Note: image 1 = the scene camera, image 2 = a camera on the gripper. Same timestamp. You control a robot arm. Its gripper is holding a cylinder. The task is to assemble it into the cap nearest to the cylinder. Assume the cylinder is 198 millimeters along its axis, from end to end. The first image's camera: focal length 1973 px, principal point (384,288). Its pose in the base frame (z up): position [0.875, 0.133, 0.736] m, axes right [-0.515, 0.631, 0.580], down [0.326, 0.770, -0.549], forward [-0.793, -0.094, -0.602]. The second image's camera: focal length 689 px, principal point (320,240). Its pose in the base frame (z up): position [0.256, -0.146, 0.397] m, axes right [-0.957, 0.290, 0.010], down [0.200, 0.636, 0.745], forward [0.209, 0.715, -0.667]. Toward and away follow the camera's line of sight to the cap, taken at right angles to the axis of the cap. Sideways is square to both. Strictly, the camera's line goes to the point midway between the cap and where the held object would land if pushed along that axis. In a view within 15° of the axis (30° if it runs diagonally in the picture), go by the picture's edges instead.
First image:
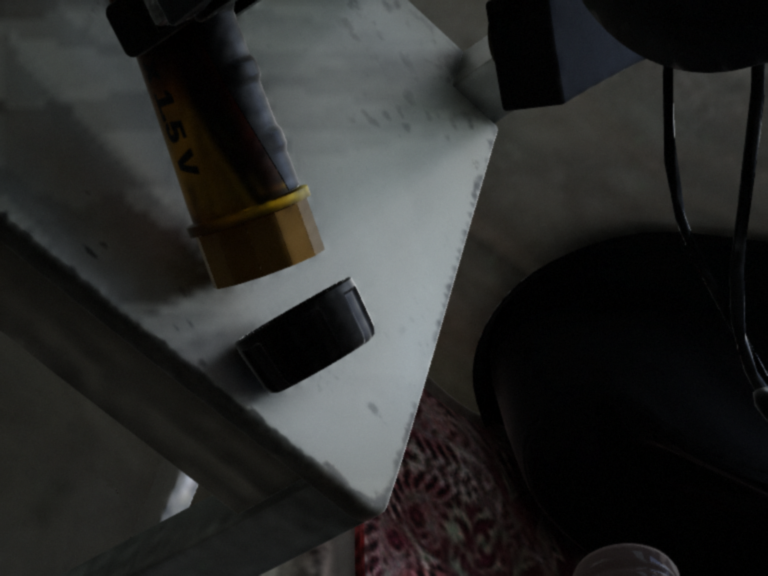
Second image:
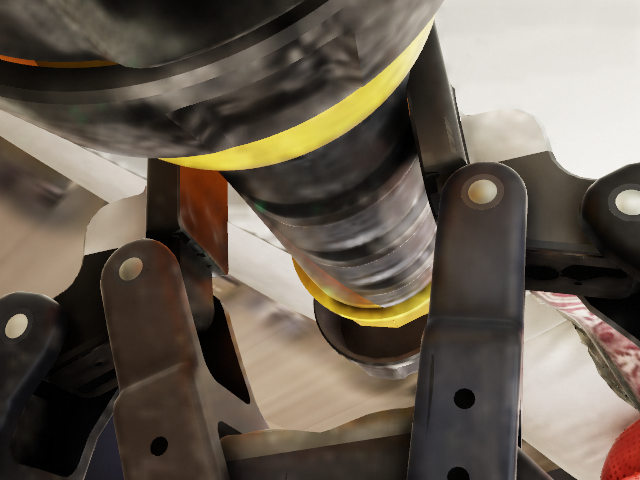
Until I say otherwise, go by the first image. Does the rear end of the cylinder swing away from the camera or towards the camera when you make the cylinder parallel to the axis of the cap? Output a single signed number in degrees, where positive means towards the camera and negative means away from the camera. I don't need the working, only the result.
-6
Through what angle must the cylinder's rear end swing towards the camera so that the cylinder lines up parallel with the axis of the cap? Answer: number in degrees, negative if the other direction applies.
-6
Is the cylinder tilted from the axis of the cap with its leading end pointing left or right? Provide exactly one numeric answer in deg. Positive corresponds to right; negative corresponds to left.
-10
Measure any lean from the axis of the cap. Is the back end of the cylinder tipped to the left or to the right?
right
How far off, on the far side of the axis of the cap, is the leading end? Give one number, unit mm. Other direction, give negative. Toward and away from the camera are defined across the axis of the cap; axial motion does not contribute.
5.5
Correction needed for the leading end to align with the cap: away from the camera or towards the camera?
Towards
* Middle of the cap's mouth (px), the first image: (292,309)
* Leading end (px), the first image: (269,268)
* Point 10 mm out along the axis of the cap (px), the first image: (279,287)
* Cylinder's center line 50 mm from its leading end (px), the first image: (225,147)
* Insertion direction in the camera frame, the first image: [0.50, 0.87, 0.03]
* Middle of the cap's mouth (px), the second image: (384,293)
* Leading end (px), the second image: (384,259)
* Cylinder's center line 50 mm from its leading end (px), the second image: (357,207)
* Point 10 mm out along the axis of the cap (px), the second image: (378,281)
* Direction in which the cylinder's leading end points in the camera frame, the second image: [0.23, 0.30, 0.93]
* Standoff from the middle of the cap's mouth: 18.2 mm
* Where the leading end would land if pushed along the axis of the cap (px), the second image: (395,282)
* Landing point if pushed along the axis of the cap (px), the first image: (292,309)
